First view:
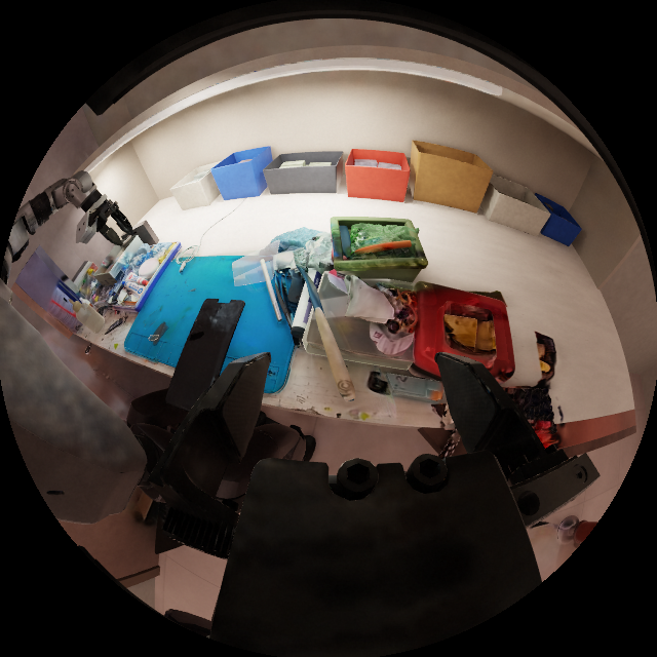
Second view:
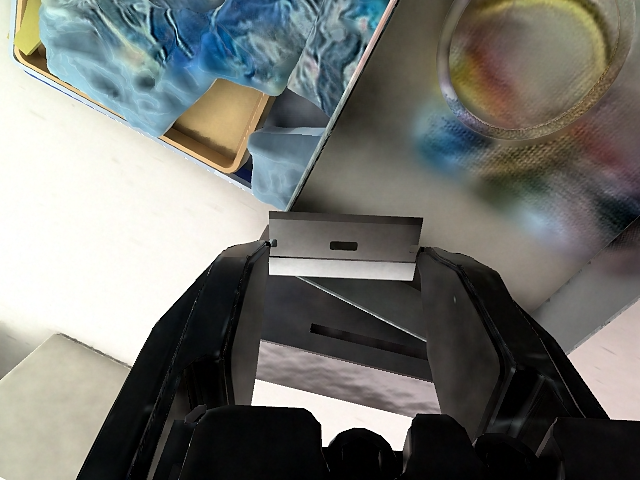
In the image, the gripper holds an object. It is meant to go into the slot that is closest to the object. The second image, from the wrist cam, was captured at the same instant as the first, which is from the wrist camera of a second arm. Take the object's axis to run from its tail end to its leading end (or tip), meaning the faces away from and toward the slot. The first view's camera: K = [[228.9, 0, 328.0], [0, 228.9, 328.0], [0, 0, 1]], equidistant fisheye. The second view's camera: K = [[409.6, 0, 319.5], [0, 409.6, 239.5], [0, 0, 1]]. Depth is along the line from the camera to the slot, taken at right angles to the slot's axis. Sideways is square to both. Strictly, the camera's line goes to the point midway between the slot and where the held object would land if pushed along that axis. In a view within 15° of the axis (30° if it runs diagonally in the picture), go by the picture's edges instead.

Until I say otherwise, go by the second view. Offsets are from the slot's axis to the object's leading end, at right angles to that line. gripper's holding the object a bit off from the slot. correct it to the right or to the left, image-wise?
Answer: to the right
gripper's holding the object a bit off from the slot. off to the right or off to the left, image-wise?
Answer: to the left
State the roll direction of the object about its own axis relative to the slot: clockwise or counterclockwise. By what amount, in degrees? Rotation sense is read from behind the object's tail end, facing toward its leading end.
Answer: 8.4° counterclockwise
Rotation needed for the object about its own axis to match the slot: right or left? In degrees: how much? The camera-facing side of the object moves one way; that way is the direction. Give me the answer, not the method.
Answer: 8.4° left
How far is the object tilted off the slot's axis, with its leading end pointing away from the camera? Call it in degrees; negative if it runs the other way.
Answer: 0.0
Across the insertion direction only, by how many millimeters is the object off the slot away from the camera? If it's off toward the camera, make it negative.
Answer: -8.7 mm
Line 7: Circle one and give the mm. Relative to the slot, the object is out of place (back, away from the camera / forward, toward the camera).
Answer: Forward, toward the camera, 8.7 mm
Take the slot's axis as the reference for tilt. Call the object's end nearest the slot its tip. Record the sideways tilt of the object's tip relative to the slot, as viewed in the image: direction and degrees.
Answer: Right, 7.4°
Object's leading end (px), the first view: (128, 237)
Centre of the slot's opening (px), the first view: (130, 235)
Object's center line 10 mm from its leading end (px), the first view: (127, 240)
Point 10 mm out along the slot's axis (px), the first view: (129, 237)
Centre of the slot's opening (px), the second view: (374, 342)
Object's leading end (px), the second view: (340, 277)
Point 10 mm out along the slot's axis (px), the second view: (382, 320)
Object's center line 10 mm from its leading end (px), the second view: (343, 246)
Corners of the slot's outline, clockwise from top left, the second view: (311, 323), (438, 353), (439, 363), (309, 332)
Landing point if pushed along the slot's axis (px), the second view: (323, 347)
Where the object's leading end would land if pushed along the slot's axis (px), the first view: (133, 230)
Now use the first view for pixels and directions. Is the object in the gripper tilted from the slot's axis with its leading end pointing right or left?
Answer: Left
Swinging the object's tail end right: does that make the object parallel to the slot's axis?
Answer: No
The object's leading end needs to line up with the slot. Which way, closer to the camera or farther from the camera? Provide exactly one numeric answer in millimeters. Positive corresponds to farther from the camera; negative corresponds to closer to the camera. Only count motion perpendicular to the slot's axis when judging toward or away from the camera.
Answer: 17.2
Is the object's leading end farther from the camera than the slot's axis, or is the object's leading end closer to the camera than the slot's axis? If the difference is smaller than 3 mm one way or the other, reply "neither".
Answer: Closer
